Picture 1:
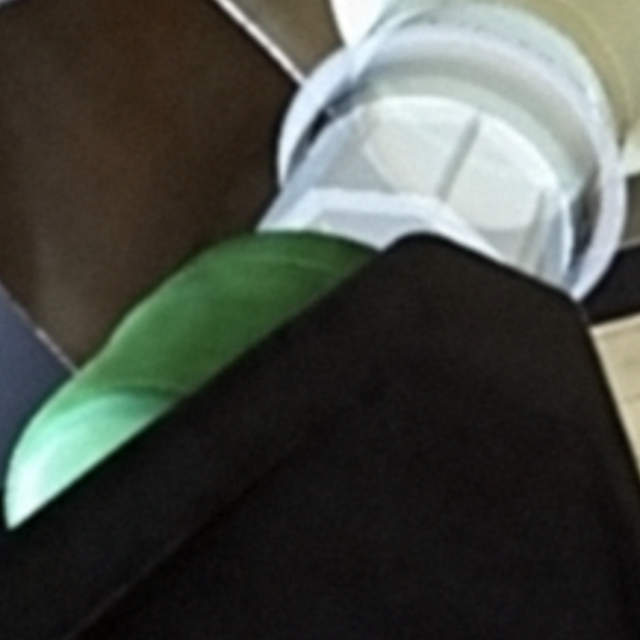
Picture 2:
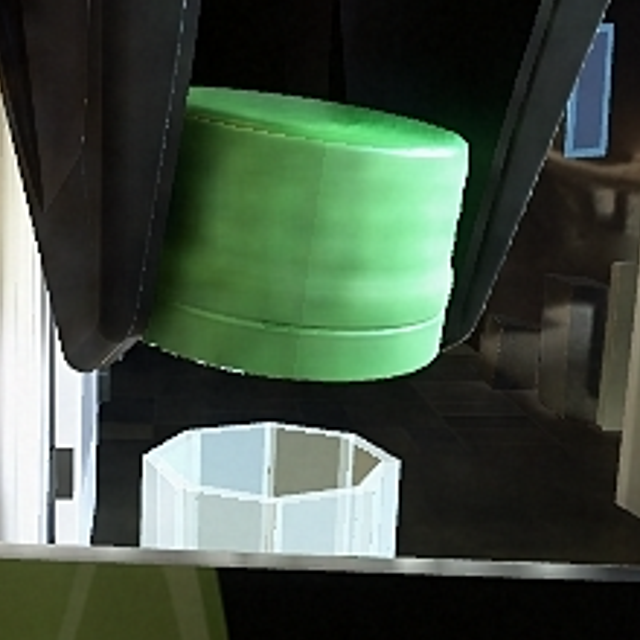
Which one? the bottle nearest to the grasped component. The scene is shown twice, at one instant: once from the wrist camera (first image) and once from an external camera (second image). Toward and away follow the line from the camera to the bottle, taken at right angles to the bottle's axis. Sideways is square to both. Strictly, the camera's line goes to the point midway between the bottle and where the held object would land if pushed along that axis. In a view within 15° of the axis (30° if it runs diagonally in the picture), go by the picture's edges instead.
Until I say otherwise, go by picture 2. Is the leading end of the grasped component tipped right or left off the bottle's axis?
left

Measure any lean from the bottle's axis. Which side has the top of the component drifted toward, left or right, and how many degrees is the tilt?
Right, 5°

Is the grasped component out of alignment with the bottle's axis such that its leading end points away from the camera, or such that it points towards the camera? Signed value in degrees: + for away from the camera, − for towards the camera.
6

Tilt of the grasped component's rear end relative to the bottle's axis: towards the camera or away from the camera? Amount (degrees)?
towards, 6°

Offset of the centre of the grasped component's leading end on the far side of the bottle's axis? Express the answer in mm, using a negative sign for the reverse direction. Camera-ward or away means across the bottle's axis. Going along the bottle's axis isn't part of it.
-0.2

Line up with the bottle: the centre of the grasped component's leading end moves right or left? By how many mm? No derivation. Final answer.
right, 0.1 mm

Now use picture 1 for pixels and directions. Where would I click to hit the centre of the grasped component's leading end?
[334, 424]

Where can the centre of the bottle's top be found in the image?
[384, 323]

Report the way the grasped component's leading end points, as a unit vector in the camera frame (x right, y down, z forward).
[0.39, -0.53, 0.76]

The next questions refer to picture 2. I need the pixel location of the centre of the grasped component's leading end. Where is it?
[277, 322]

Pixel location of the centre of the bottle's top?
[273, 458]

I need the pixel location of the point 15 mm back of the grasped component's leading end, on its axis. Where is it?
[303, 133]

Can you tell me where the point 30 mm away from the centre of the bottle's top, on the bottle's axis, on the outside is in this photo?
[289, 79]

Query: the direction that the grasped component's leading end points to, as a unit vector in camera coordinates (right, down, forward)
[-0.15, 0.95, 0.27]

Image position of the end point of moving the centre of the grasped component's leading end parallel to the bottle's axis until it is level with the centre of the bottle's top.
[271, 459]

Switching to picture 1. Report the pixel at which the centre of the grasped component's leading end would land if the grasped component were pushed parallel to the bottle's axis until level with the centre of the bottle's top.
[384, 319]
